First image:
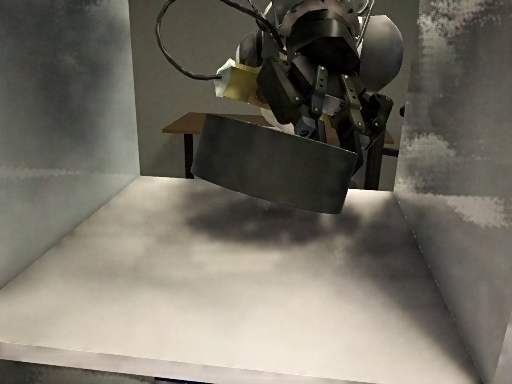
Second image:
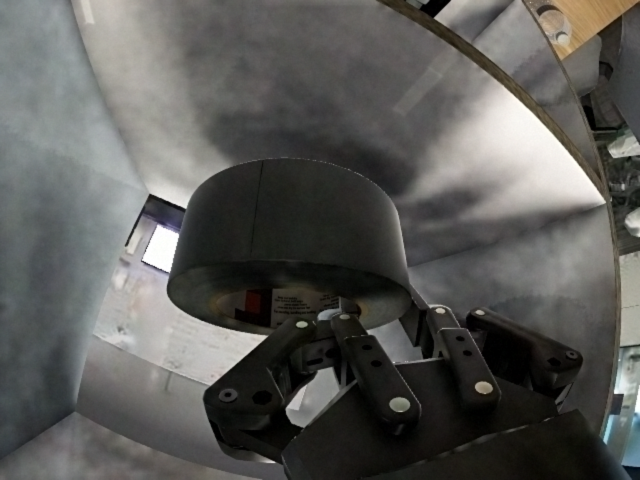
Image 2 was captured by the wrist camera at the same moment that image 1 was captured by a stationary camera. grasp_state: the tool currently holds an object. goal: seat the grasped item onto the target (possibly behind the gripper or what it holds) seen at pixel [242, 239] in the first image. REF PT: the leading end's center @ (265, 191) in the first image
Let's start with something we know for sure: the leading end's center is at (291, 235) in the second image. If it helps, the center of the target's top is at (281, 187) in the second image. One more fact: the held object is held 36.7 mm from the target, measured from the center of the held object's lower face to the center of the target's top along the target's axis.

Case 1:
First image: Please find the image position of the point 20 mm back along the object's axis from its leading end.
(272, 167)
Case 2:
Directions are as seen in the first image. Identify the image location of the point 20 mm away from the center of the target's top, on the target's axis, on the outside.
(242, 217)
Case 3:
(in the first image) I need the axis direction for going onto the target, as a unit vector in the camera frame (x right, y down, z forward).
[-0.02, 0.94, 0.34]
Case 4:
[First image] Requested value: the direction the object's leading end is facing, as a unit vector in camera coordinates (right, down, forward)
[-0.26, 0.96, 0.10]
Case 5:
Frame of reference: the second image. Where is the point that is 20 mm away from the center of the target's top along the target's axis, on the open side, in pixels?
(271, 211)
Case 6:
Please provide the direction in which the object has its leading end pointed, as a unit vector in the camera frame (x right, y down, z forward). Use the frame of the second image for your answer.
[0.00, -0.86, 0.51]
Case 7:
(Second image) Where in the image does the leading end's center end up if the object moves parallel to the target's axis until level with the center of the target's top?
(309, 185)
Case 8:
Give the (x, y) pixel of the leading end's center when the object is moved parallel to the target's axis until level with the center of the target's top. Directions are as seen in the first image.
(264, 231)
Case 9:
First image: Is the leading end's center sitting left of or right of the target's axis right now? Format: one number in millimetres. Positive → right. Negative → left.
18.5
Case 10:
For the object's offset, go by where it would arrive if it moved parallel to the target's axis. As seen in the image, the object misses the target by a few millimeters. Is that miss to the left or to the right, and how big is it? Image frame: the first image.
To the right, 18.5 mm
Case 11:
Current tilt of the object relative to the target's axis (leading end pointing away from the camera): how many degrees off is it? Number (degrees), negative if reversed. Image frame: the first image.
-13.7
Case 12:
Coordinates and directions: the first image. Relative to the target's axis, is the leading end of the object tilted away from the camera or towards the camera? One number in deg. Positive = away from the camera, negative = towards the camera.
-13.7
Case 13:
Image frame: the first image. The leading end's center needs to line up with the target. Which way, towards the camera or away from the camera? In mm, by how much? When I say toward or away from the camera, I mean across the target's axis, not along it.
17.1 mm towards
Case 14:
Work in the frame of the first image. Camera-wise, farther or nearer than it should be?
Farther
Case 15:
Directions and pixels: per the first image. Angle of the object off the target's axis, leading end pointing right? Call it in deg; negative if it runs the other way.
-14.1
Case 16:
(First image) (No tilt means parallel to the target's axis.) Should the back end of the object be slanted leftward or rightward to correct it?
It should be slanted leftward.
